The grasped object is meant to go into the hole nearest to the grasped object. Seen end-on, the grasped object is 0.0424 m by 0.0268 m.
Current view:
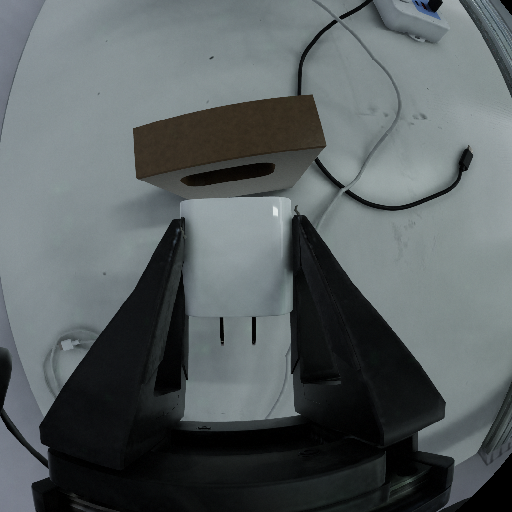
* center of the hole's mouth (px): (228, 175)
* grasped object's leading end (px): (235, 203)
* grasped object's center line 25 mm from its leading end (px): (236, 266)
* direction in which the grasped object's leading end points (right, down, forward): [-0.02, -1.00, 0.04]
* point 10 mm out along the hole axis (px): (231, 196)
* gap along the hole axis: 14.9 mm
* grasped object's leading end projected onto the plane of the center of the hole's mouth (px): (229, 167)
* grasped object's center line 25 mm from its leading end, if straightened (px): (244, 265)
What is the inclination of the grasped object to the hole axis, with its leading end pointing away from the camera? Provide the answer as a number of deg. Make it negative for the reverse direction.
3
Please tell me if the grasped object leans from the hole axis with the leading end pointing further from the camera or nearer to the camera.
further
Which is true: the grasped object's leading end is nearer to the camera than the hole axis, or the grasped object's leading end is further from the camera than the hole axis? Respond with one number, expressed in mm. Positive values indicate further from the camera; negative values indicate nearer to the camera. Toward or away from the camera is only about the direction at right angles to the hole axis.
-13.6
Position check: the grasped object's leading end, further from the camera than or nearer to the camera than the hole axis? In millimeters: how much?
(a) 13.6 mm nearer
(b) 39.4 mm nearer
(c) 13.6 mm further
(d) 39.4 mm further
a
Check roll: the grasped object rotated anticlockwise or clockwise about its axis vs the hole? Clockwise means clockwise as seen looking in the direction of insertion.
clockwise
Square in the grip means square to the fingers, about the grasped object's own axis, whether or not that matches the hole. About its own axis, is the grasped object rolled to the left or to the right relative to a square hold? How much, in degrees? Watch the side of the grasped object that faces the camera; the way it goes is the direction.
4° left
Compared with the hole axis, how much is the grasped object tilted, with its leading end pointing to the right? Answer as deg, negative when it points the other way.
7
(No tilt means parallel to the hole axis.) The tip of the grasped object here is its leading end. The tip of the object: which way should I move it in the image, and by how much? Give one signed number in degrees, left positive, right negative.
7°
